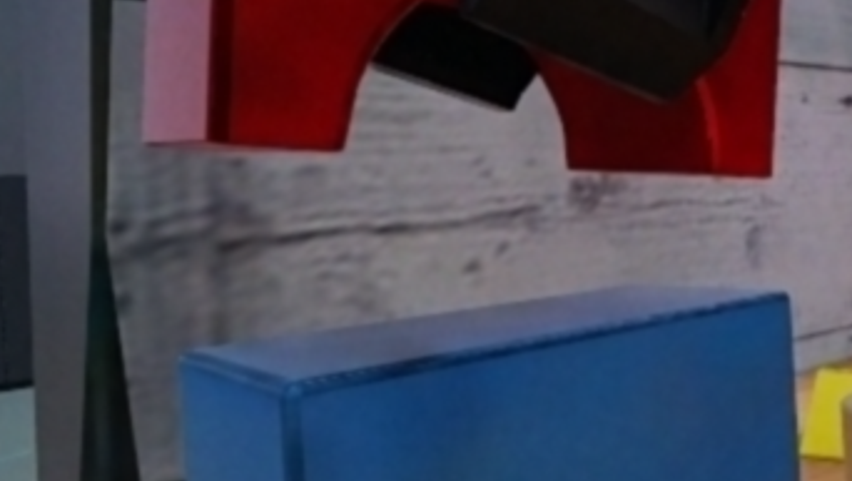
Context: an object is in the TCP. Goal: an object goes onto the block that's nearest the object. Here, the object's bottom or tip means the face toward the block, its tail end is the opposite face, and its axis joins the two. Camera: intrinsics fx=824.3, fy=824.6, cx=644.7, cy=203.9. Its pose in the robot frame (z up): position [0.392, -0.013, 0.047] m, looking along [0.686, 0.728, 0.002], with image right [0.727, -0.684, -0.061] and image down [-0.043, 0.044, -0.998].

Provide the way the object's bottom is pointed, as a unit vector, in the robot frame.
[-0.06, 0.09, -0.99]

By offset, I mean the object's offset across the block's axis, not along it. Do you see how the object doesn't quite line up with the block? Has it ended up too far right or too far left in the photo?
It's ended up too far left.

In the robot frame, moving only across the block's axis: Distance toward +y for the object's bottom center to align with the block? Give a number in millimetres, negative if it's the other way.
-0.6

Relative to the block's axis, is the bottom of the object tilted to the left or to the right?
Left

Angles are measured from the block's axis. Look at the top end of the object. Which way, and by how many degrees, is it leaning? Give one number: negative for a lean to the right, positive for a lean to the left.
-6°

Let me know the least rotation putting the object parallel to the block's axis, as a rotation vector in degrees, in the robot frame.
[-5, -4, 0]

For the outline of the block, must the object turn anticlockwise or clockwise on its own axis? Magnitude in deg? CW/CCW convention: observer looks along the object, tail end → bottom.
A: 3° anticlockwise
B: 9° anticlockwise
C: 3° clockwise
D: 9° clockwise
A

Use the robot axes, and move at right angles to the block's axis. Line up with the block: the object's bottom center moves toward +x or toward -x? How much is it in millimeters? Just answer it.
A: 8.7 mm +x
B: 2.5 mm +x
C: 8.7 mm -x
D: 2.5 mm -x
B

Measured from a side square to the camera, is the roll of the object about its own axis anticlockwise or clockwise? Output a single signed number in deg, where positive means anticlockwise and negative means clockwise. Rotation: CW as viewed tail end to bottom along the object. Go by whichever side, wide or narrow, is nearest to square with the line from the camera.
+29

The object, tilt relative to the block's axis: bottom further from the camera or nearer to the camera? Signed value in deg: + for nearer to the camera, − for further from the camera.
-3

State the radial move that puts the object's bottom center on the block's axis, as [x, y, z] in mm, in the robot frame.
[2.5, -0.6, 0.0]

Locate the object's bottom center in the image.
(487, 165)

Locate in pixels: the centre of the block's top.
(519, 316)

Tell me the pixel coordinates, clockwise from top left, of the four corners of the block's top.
(172, 350), (634, 282), (796, 289), (281, 386)

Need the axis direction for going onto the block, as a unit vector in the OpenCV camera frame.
[0.06, 1.00, 0.00]

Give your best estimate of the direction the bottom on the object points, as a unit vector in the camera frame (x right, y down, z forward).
[-0.05, 1.00, 0.02]

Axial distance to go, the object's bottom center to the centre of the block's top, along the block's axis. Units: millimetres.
16.7 mm

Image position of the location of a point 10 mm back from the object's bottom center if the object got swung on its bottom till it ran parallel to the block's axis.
(482, 72)

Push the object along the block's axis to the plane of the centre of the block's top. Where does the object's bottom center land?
(497, 319)
